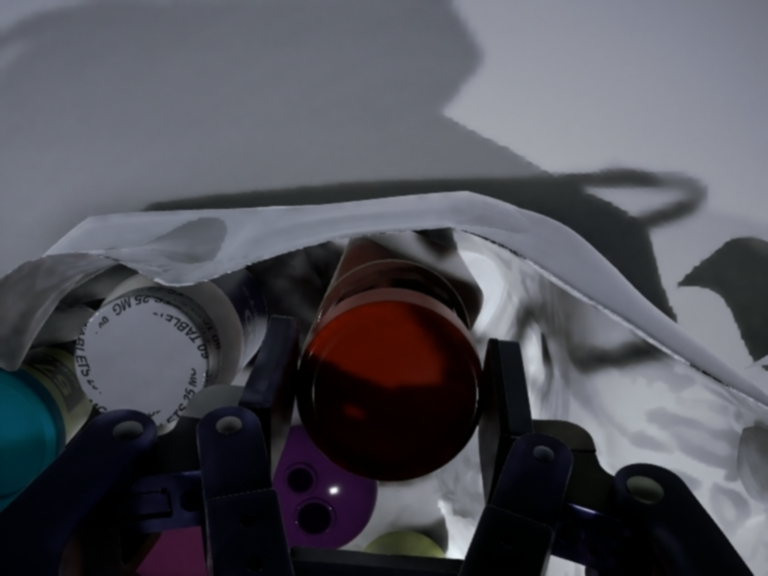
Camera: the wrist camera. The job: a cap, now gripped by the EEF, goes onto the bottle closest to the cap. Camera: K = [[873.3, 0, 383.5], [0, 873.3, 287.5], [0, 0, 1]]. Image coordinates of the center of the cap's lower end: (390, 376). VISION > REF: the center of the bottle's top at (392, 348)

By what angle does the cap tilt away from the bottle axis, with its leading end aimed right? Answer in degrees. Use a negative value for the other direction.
0
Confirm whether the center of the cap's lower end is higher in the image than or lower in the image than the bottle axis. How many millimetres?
Lower, 3.7 mm
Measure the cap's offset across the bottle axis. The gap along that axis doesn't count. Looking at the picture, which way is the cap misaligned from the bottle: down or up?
Down
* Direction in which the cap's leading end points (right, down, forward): [0.01, -0.21, 0.98]
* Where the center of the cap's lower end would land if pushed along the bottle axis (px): (390, 362)
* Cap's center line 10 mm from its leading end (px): (390, 389)
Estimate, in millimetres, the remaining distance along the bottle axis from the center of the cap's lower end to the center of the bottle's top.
Unclear when looking along the axis: probably 6 to 30 mm. A side view would help.
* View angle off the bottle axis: 14 degrees
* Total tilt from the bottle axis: 2 degrees
